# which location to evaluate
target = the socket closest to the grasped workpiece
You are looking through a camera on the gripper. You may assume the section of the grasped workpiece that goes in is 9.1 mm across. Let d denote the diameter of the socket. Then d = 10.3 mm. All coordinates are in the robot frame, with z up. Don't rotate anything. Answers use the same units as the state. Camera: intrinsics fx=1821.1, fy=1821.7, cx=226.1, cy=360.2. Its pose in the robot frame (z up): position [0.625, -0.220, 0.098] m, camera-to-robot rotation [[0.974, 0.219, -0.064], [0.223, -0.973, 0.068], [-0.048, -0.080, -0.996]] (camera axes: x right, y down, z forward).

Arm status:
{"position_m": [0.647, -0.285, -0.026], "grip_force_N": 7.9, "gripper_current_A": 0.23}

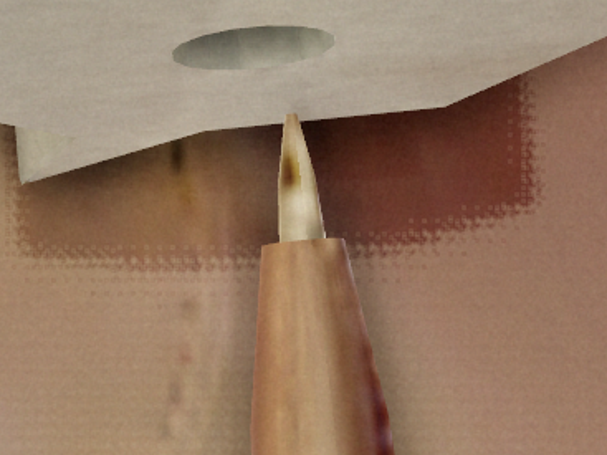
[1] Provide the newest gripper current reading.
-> 0.23 A
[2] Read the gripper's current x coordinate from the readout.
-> 0.647 m
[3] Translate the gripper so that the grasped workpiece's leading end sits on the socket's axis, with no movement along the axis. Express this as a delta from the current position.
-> [-0.002, -0.001, 0.006]
